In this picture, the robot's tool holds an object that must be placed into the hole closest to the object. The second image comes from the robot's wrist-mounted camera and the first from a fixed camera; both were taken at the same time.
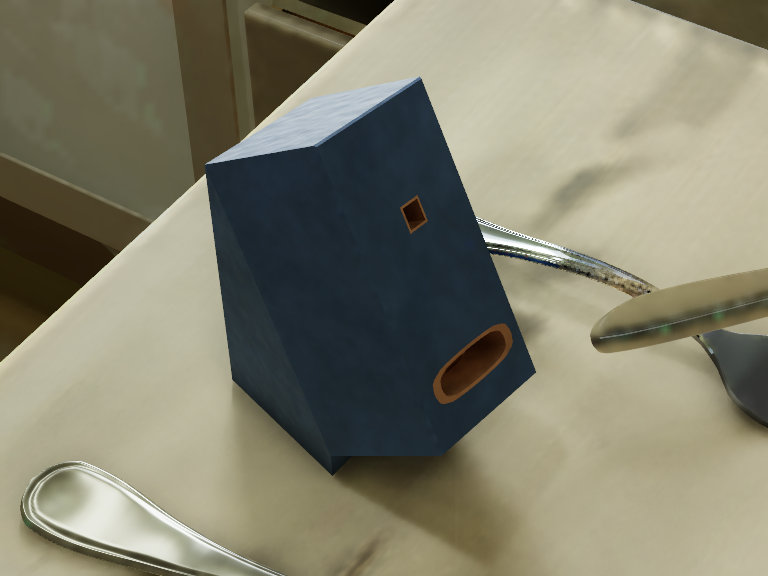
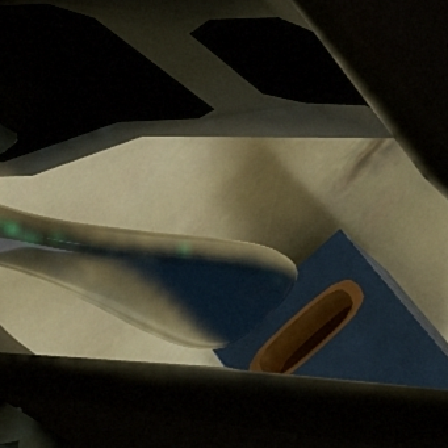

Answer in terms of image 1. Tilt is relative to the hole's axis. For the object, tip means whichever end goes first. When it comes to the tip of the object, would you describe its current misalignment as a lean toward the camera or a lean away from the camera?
Toward

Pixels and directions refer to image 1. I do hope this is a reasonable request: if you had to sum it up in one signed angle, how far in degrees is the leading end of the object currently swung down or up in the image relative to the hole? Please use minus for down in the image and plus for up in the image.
-8°

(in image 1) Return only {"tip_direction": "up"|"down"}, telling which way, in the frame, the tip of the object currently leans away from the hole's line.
{"tip_direction": "down"}

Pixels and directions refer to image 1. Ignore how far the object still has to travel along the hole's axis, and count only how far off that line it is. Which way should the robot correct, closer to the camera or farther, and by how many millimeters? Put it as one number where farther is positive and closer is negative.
+5.9 mm

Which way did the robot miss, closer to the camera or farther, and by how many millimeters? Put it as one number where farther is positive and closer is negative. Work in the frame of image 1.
-5.9 mm

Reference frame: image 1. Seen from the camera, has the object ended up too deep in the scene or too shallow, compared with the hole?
Too shallow

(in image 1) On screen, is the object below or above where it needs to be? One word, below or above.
above

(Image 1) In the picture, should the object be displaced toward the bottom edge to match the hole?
Yes
